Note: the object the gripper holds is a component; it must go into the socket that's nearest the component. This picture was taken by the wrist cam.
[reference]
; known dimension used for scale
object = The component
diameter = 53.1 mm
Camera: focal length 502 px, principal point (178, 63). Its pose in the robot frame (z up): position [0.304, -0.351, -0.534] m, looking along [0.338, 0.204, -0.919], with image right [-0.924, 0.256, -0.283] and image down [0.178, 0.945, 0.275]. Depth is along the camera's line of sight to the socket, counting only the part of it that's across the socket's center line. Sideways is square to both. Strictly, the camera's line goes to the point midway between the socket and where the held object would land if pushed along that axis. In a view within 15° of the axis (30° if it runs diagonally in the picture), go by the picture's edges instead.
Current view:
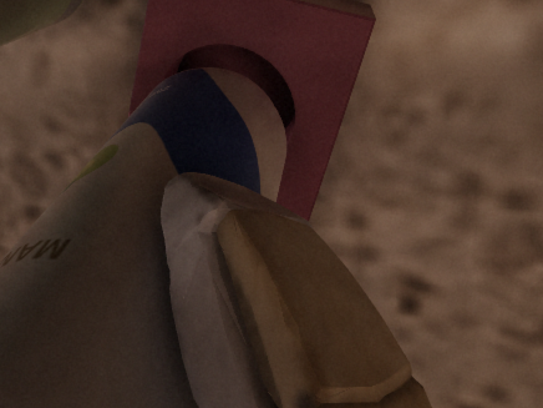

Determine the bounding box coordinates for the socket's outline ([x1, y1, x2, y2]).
[157, 44, 295, 175]

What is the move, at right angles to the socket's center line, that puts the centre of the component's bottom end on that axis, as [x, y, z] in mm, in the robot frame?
[2.3, 2.1, 0.0]

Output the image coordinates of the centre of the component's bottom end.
(216, 126)

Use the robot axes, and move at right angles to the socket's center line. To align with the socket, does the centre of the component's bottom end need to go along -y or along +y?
+y

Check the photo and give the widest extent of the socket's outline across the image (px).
141

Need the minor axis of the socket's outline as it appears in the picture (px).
127

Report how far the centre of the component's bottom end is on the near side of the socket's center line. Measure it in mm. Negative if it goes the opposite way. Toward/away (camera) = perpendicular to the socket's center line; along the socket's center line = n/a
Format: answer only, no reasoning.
3

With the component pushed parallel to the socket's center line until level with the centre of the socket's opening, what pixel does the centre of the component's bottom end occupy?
(227, 106)

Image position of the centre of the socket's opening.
(223, 112)

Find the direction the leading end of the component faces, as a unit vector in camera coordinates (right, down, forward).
[0.30, -0.34, 0.89]

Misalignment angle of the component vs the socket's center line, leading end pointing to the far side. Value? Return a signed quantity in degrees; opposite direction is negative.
-4

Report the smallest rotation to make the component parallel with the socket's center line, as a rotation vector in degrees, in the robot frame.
[4, -2, 0]

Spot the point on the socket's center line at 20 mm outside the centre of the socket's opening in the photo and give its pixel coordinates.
(212, 131)

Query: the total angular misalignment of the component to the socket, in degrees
4
